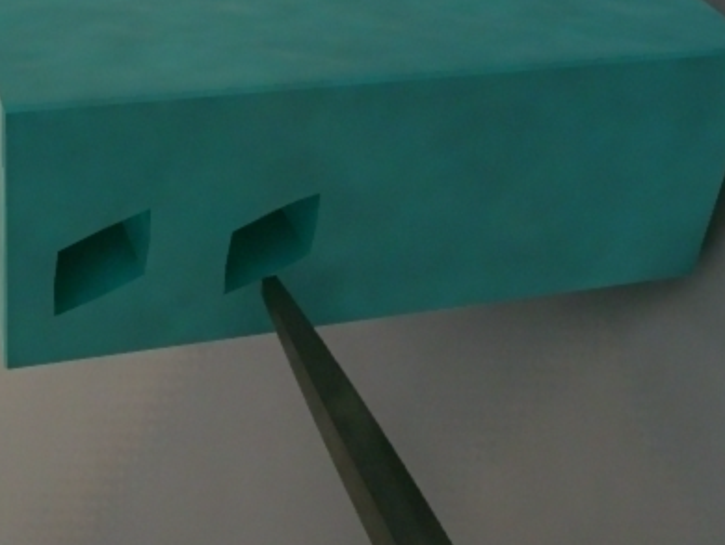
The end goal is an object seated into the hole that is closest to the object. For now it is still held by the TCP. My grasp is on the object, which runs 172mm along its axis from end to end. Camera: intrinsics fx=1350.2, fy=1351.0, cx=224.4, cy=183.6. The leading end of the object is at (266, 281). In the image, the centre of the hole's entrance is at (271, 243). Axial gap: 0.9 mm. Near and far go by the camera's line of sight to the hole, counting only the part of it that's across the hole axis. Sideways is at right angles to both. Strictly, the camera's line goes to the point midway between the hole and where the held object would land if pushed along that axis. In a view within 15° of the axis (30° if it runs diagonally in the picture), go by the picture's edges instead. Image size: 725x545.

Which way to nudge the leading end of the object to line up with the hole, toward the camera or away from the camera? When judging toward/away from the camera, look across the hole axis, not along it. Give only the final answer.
toward
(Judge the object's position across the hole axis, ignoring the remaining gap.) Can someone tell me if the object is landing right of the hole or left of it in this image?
It's landing left of it.
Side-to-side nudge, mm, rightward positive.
2.3 mm
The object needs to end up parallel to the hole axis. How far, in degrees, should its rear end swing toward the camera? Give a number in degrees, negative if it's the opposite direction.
5
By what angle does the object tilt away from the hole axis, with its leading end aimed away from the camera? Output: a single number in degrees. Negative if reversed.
-5
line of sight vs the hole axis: 41 degrees
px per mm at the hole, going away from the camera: 7.6
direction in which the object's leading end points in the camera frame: [-0.33, -0.59, 0.74]
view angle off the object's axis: 47 degrees
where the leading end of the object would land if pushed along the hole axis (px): (263, 276)
